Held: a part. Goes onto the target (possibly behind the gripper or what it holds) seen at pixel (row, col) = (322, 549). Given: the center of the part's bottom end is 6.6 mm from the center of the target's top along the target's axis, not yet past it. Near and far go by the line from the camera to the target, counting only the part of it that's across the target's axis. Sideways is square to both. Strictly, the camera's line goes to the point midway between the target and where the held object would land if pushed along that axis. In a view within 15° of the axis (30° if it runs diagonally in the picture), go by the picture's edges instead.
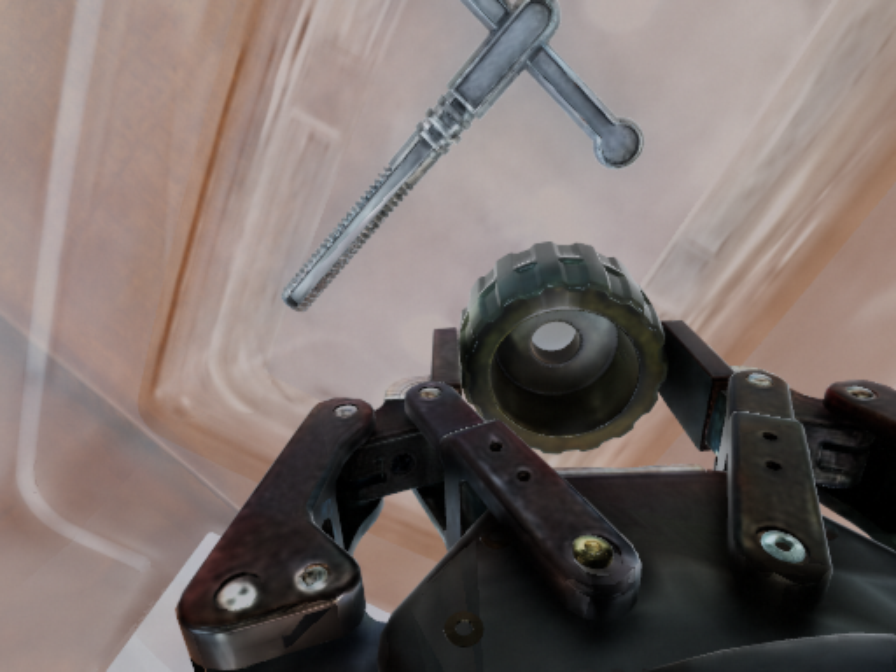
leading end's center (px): [552, 329]
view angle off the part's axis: 27.9 deg
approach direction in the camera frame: [0.05, -0.38, 0.92]
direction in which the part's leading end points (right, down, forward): [0.06, -0.47, 0.88]
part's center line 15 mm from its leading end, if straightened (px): [558, 347]
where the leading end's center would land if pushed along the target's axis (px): [549, 321]

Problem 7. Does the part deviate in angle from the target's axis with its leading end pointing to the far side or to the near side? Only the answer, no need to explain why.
near side

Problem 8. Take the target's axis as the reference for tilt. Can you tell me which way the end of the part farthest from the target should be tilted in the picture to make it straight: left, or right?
Right

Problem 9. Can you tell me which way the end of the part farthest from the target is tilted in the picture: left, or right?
Left
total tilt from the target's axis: 5.5 deg
